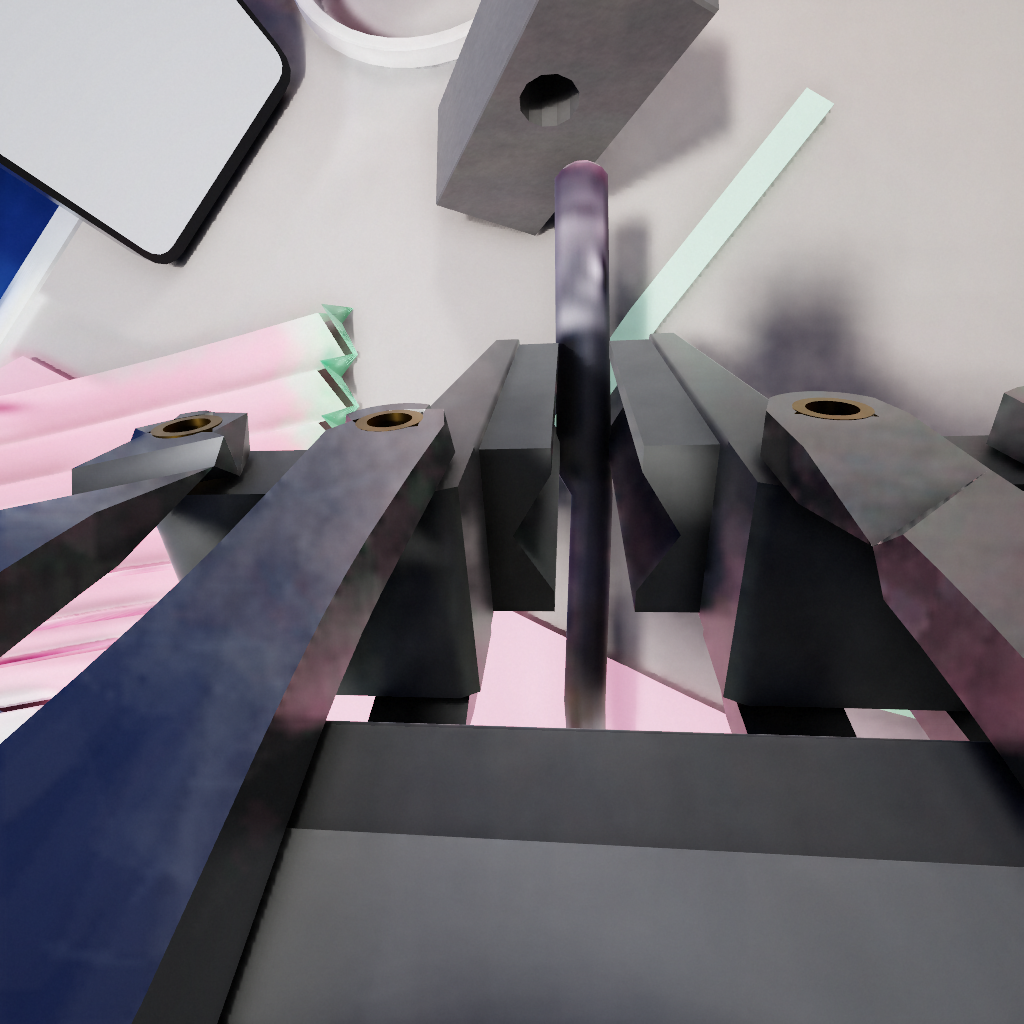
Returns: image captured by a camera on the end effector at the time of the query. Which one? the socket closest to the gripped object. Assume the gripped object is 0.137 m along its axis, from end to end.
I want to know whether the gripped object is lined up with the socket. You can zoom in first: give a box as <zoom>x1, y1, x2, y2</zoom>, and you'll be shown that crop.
<zoom>320, 10, 760, 450</zoom>
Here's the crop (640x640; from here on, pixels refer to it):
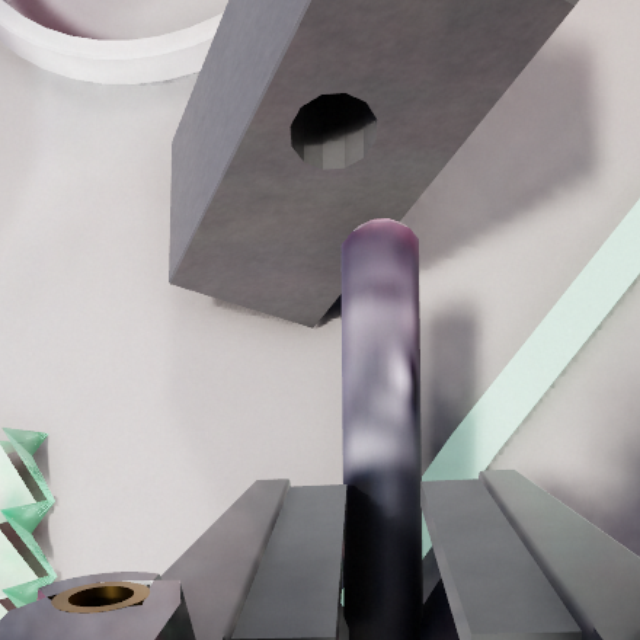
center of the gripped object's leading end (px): (380, 235)
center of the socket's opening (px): (333, 133)
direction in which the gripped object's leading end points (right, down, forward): [0.00, -1.00, 0.04]
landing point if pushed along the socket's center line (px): (378, 126)
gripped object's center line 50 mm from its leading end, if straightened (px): (386, 576)
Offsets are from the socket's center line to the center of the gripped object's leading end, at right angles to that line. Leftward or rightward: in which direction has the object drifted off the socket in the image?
Rightward
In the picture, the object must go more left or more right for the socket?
More left
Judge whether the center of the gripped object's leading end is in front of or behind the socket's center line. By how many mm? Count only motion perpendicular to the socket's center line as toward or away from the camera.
in front, 0.5 mm
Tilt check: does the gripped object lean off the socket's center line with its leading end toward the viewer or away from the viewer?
toward
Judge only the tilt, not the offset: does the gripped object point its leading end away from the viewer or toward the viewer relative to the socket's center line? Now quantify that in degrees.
toward, 6 degrees
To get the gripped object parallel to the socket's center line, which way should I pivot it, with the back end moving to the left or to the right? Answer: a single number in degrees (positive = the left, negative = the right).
-1
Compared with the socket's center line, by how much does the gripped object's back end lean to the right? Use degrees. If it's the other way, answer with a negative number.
-1
